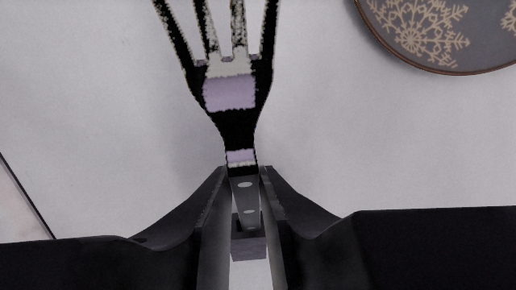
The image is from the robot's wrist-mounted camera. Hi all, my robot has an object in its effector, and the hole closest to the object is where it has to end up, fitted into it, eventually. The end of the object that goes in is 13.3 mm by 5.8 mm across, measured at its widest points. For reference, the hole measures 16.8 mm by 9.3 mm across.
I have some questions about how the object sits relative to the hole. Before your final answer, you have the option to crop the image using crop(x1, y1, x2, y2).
crop(200, 170, 300, 270)
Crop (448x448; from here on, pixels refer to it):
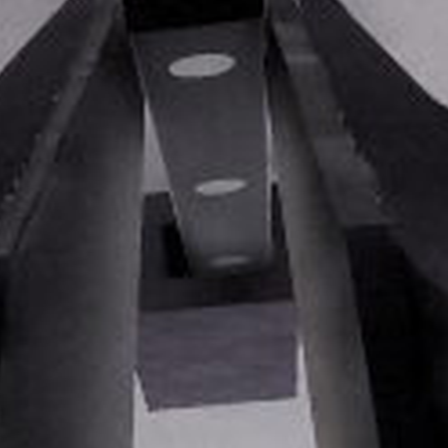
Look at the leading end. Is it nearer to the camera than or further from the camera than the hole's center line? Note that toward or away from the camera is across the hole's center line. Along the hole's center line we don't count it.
nearer
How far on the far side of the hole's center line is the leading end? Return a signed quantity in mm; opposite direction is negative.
-2.6
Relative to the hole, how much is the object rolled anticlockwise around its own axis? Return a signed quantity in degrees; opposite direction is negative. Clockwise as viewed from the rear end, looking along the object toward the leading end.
2
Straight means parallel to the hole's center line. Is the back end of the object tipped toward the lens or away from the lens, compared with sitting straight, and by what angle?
Toward the lens, 9°
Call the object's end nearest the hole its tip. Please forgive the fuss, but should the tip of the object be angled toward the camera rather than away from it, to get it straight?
Yes
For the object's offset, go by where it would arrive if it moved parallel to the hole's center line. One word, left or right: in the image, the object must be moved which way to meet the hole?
left
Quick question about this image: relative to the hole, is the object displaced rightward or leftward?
It's displaced rightward.
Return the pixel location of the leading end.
(230, 258)
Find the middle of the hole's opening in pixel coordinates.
(211, 246)
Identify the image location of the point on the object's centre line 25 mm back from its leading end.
(225, 224)
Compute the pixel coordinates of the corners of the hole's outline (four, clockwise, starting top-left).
(158, 224), (260, 215), (264, 270), (161, 278)
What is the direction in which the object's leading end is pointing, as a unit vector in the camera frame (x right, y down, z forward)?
[0.01, 0.43, 0.90]
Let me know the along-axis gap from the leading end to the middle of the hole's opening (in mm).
0.5
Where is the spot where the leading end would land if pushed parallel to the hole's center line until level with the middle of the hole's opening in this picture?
(230, 259)
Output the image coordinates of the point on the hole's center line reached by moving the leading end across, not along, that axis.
(211, 245)
